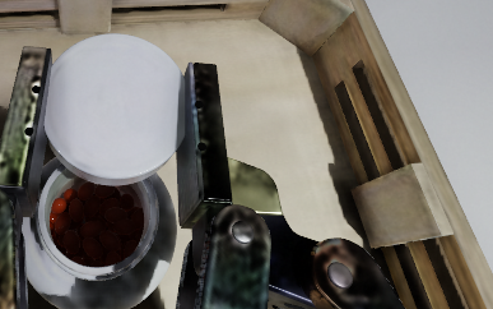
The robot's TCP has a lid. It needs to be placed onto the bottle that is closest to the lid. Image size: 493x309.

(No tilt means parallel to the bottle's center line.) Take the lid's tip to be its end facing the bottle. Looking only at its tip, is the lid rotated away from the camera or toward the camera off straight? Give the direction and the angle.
Away from the camera, 6°
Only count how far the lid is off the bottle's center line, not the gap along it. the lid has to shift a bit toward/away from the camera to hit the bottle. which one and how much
toward, 23.0 mm
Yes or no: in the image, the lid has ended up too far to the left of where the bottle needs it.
No
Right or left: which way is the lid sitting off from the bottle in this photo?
right
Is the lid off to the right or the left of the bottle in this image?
The right
